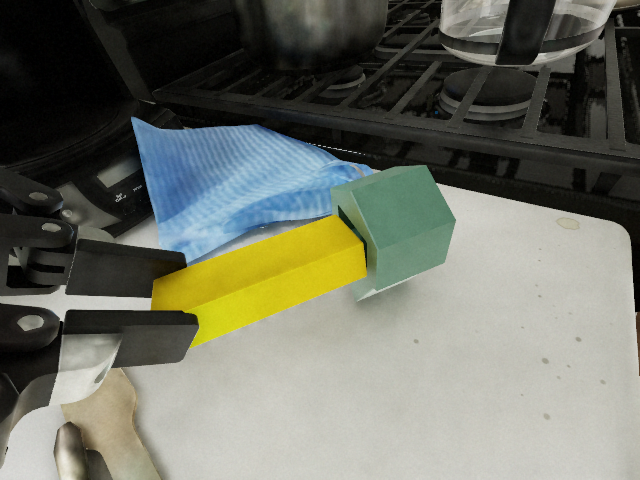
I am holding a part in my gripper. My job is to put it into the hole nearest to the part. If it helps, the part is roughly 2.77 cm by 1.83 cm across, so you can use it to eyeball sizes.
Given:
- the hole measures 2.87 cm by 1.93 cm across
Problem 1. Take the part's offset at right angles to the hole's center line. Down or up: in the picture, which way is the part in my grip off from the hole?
down
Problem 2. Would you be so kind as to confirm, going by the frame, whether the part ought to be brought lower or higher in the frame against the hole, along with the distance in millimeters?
Higher, 2 mm
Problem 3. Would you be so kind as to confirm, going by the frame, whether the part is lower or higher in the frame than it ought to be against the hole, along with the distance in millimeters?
Lower, 2 mm
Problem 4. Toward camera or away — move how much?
4 mm away from the camera.
